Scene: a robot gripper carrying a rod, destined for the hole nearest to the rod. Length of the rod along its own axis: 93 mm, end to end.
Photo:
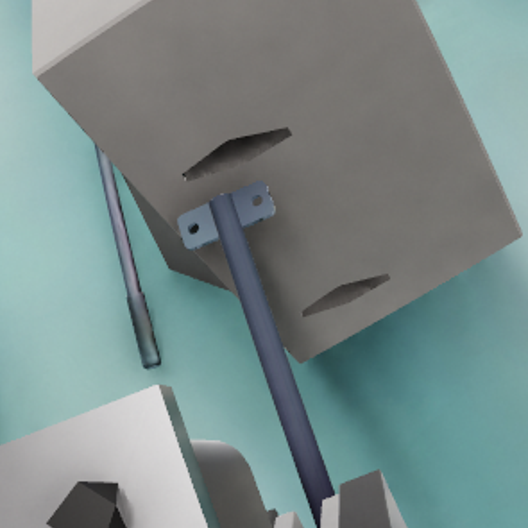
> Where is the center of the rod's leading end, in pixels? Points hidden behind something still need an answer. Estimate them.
[219, 198]
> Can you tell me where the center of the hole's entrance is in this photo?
[235, 152]
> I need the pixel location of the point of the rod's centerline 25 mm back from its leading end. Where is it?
[259, 317]
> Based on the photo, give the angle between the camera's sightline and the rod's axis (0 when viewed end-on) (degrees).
61°
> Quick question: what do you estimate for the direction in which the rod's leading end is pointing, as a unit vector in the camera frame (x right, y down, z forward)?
[-0.32, -0.84, 0.45]
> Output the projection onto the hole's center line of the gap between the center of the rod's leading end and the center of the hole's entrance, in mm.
2.4 mm
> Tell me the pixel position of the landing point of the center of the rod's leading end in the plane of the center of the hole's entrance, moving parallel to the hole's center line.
[217, 190]
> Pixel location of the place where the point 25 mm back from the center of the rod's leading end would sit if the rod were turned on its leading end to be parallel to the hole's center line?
[250, 291]
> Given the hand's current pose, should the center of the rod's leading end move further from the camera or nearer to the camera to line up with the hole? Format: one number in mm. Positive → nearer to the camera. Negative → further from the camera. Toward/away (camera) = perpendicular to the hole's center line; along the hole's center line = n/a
7.1
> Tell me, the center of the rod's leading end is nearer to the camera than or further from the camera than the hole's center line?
Further
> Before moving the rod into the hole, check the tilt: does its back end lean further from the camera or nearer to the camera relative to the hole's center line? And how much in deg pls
Further, 21°
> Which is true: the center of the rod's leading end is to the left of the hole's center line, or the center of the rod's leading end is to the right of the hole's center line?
Left
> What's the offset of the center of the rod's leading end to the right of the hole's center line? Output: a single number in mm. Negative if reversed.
-5.5
